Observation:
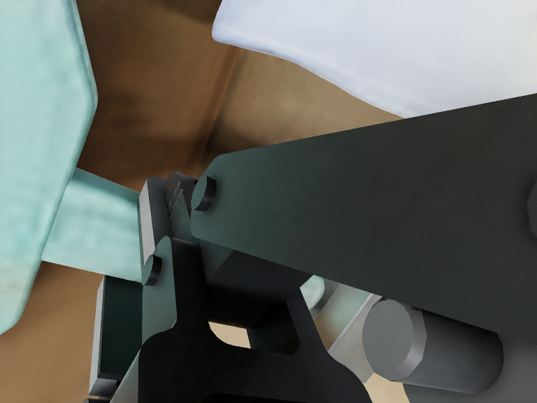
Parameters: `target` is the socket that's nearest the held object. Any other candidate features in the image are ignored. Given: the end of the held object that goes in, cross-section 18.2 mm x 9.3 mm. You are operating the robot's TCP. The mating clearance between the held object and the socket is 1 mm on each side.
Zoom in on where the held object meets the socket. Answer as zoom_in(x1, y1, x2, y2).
zoom_in(240, 220, 370, 350)
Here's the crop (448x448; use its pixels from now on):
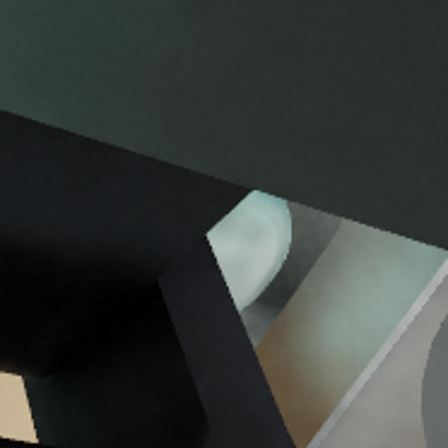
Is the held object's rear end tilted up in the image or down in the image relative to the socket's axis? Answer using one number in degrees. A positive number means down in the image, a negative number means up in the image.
-2
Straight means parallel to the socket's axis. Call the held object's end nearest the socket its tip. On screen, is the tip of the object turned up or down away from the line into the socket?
down
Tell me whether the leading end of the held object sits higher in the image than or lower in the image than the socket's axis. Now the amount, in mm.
0 mm
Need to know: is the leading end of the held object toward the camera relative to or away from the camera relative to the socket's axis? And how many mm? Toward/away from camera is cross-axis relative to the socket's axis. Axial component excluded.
Toward, 2 mm
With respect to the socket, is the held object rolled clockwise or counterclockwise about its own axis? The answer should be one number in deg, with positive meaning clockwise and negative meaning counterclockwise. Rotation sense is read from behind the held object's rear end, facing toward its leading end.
-4
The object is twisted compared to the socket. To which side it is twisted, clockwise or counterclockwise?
Counterclockwise
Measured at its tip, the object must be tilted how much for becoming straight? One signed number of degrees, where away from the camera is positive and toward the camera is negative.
-2°
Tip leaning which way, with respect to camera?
Away from the camera.
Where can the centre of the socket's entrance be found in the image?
(275, 251)
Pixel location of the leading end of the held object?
(263, 251)
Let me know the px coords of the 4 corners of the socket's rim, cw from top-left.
(309, 135), (350, 212), (240, 369), (207, 286)
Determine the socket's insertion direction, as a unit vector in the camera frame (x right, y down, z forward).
[0.86, 0.31, 0.41]
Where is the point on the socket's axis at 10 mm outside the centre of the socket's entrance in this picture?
(187, 228)
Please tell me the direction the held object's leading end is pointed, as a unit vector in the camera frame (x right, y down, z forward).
[0.84, 0.33, 0.43]
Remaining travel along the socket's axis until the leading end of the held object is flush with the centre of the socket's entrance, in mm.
3 mm
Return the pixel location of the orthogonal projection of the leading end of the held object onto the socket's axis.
(251, 245)
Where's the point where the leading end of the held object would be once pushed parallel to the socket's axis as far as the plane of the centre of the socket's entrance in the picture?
(286, 258)
